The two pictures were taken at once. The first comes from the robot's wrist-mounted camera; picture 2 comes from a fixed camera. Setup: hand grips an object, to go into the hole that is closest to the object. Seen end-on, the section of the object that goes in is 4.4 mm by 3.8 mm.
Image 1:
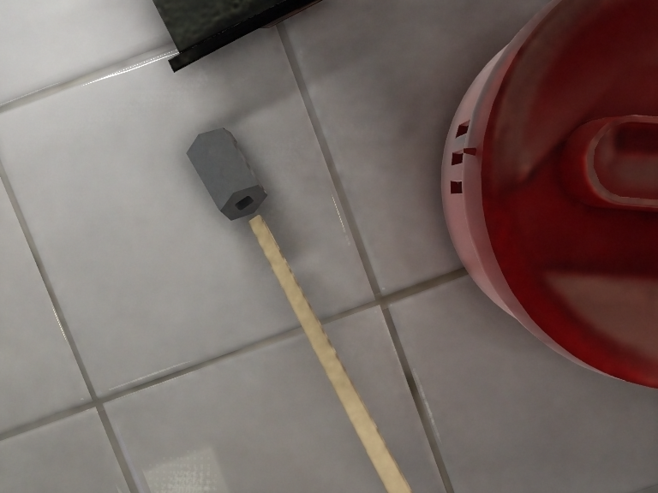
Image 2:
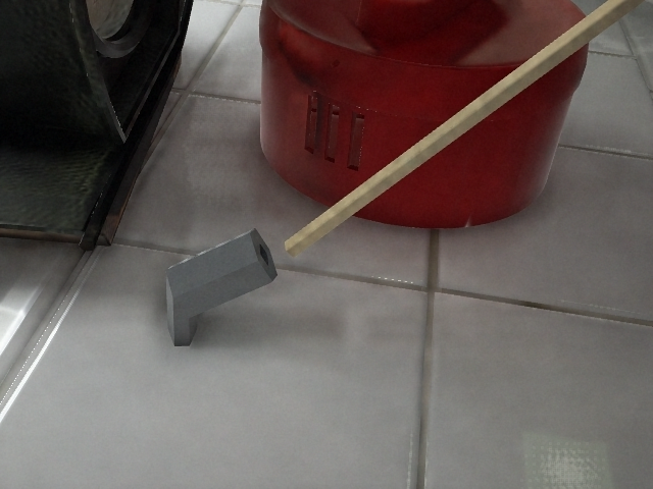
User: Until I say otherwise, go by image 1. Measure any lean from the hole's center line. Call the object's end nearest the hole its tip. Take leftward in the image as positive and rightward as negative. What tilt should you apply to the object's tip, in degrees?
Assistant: 2.3°
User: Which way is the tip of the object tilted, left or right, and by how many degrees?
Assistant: Right, 2.3 degrees
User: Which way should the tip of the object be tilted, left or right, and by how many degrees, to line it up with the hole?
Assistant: Left, 2.3 degrees
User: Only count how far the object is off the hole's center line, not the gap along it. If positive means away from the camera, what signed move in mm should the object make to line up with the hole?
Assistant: -2 mm
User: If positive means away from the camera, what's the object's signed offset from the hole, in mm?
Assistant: +2 mm
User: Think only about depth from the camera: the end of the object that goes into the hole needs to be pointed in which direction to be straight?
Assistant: Toward the camera
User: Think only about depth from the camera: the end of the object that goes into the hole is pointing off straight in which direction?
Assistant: Away from the camera
